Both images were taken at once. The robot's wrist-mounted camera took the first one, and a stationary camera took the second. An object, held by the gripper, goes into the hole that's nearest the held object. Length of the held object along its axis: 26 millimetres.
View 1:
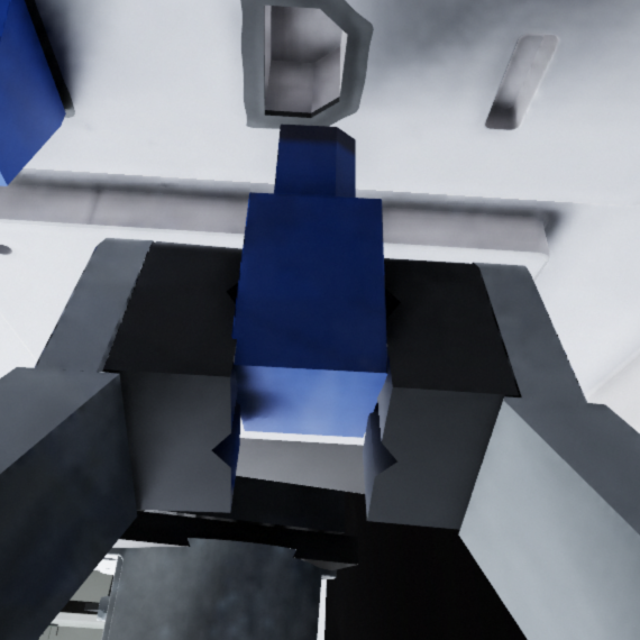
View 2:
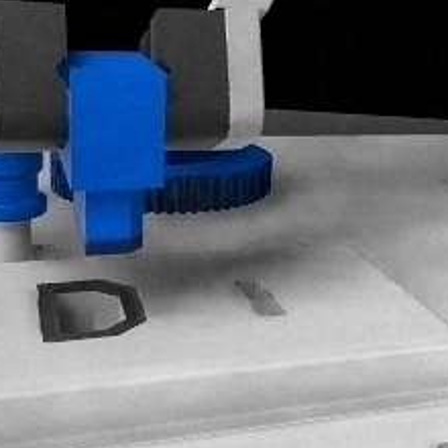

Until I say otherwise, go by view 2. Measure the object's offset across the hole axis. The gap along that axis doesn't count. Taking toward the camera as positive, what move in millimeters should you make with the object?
-3.7 mm
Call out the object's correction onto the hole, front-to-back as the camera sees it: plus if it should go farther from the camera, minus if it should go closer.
+3.7 mm
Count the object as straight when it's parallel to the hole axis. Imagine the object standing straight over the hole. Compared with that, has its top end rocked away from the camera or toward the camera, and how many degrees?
Toward the camera, 2.4 degrees.
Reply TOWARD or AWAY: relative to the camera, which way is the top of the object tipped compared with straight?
TOWARD
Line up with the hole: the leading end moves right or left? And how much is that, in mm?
2.6 mm left
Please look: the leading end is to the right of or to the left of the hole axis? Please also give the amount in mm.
2.6 mm right
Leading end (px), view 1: (316, 170)
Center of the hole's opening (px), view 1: (303, 68)
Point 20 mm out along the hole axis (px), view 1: (295, 200)
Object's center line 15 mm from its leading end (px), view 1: (310, 292)
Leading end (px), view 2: (107, 234)
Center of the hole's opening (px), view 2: (90, 307)
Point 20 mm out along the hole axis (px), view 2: (90, 182)
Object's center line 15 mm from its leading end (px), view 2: (108, 136)
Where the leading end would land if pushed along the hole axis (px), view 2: (107, 315)
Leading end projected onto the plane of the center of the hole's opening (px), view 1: (319, 91)
